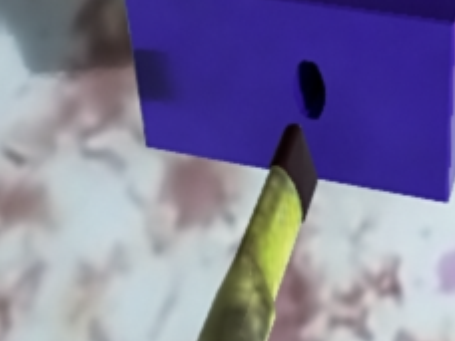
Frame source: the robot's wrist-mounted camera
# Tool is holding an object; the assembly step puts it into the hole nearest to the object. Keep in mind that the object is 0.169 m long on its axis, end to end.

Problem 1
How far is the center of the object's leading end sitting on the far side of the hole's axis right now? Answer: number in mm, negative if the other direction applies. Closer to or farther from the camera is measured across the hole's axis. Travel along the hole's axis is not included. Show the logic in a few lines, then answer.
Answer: Leading end at (302, 151), hole at (308, 90)
Gap along the axis ≈ 16.8 mm
Pushed straight in, it lands at (337, 77)
Its miss has a component of 23.9 px nearer to the camera
Scale that way ≈ 5.07 px/mm
Offset = 23.9 / 5.07 = 4.7 mm
Answer: -4.7

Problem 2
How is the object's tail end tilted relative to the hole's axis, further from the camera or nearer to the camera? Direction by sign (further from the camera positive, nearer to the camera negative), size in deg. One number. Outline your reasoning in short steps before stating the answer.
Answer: Leading end at (302, 151)
30 mm back along its center line: (244, 306)
If it were straight, that would be at (223, 319)
The difference has a component of 19.4 px nearer to the camera
At about 5.45 px/mm, that's 19.4 / 5.45 = 3.6 mm
Its tail end leans asin(3.6 / 30) = 7° that way, so its leading end points further from the camera
Answer: -7
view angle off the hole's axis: 42°
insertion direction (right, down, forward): [0.30, -0.54, 0.79]
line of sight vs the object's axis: 38°
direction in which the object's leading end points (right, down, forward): [0.22, -0.47, 0.86]
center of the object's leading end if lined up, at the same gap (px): (272, 163)
